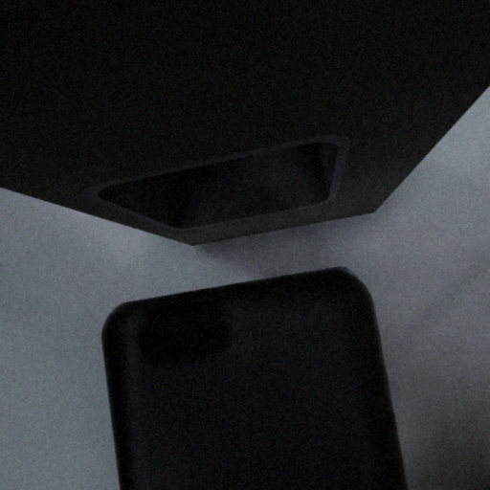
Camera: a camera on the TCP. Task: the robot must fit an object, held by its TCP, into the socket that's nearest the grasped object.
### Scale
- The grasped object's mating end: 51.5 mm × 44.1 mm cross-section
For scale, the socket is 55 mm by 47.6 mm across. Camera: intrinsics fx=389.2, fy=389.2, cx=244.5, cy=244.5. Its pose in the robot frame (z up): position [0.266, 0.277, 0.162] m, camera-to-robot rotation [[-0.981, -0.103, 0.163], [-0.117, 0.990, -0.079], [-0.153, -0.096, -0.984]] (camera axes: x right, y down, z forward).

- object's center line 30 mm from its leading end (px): (276, 429)
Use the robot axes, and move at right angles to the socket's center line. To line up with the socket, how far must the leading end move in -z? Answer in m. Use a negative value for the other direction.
0.0127
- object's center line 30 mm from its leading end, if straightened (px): (275, 431)
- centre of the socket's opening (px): (235, 198)
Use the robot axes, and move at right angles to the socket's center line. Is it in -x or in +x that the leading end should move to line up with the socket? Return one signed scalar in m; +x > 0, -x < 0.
0.0023
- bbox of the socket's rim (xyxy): [83, 136, 341, 230]
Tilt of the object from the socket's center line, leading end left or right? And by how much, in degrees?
0°
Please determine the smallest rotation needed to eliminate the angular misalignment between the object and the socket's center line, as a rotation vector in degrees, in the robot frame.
[2, 0, 0]
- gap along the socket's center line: 0.0211 m
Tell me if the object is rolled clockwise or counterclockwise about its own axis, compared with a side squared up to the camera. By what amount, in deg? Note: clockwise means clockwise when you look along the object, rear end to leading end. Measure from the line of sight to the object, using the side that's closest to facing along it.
counterclockwise, 14°
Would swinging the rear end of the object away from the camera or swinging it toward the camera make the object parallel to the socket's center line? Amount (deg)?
toward, 2°
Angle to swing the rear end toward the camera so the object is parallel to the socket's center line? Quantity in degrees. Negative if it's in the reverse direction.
2
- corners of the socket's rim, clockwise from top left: (83, 191), (341, 136), (327, 202), (180, 230)
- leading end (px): (251, 281)
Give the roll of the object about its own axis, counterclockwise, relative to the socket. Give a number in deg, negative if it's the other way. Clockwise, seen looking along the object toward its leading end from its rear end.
5
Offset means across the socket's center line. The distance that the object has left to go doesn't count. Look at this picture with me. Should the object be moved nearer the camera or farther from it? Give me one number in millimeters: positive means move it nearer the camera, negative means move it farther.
-12.9 mm
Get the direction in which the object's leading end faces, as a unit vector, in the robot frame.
[0.28, -0.96, 0.03]
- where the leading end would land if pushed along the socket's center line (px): (235, 183)
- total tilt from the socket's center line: 2°
